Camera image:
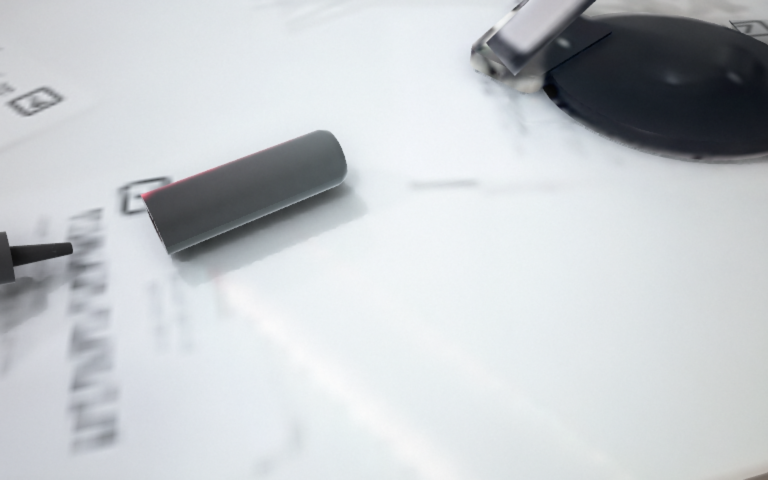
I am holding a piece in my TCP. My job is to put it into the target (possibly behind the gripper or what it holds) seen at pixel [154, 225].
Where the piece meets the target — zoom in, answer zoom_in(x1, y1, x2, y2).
zoom_in(0, 140, 190, 330)
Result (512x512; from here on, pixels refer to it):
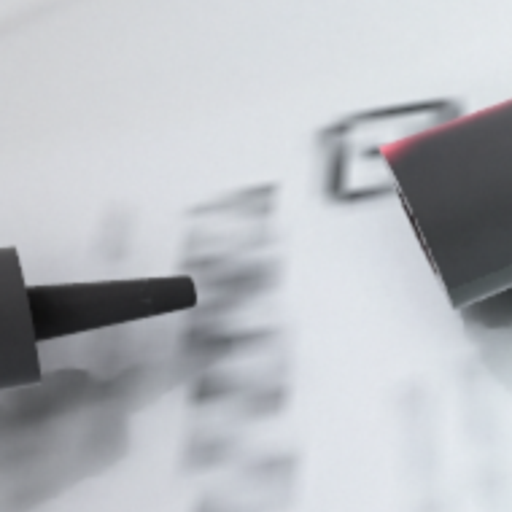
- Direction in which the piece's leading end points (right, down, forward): [0.80, -0.15, 0.58]
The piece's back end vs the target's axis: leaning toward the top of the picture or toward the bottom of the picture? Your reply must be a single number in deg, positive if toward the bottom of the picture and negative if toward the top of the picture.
-14
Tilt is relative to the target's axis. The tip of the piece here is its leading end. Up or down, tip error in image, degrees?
Down 14°
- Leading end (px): (194, 290)
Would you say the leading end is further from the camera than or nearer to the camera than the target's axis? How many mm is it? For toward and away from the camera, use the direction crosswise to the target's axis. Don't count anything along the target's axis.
Can't tell exactly from this view: somewhere between 8.0 mm nearer and 17.0 mm further. A closer look or another angle would help.
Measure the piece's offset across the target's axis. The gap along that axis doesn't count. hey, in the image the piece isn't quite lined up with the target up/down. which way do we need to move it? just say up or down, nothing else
down
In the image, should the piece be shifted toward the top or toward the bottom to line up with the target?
Toward the bottom
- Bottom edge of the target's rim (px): (438, 277)
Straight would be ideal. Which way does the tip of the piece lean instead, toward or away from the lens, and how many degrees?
Away from the lens, 12°
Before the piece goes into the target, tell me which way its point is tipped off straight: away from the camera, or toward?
Away
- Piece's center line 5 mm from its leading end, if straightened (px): (134, 314)
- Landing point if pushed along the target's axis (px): (403, 210)
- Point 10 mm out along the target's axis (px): (298, 275)
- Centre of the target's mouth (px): (416, 229)
